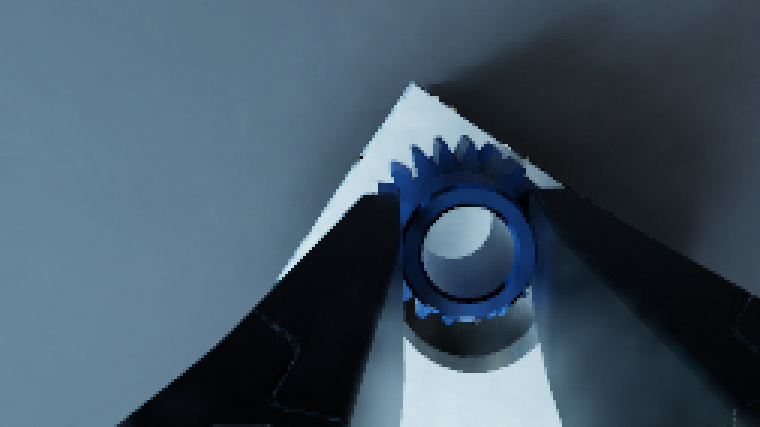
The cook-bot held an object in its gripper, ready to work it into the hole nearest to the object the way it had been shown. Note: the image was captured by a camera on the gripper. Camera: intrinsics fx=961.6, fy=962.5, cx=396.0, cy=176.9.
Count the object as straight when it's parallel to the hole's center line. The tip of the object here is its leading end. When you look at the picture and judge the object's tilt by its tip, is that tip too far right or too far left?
The tip is too far left.

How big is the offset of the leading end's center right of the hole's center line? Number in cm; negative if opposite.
-0.35

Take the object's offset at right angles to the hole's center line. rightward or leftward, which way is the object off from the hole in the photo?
leftward

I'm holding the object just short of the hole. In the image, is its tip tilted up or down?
Up

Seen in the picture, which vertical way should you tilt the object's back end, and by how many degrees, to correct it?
Up, 8°

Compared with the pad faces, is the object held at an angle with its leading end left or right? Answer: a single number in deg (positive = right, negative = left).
0

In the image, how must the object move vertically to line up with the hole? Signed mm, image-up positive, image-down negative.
-10.9 mm

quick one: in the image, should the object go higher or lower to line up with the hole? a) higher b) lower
b

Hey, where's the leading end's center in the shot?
[452, 219]

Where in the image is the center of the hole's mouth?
[473, 288]

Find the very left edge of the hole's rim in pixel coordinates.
[388, 288]

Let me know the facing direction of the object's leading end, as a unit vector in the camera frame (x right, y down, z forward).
[-0.03, -0.15, 0.99]

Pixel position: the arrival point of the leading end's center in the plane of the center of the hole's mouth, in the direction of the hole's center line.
[449, 214]

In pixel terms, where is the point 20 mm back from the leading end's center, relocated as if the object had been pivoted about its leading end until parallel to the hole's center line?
[457, 228]

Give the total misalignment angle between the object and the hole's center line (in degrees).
9°
